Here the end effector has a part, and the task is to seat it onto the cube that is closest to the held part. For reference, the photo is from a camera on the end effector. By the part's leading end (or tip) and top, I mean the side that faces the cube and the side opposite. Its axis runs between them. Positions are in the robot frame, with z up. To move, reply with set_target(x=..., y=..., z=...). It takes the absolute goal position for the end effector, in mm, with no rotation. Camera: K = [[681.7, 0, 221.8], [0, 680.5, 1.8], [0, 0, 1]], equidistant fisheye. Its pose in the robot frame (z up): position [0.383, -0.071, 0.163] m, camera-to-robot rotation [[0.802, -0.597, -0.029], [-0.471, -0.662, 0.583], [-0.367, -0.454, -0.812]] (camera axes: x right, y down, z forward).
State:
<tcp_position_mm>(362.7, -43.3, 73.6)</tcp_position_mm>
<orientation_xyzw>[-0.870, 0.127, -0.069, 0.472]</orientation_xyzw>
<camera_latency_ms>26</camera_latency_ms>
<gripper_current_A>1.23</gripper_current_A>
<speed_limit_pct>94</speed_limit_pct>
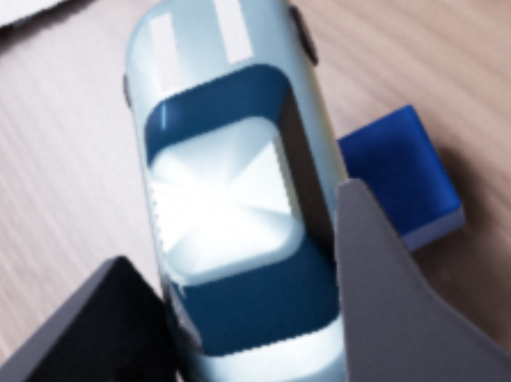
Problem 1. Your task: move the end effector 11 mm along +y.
set_target(x=362.7, y=-32.3, z=73.6)
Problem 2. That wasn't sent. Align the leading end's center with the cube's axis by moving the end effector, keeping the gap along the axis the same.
set_target(x=380.1, y=-44.7, z=73.6)
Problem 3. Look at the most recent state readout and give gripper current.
1.23 A
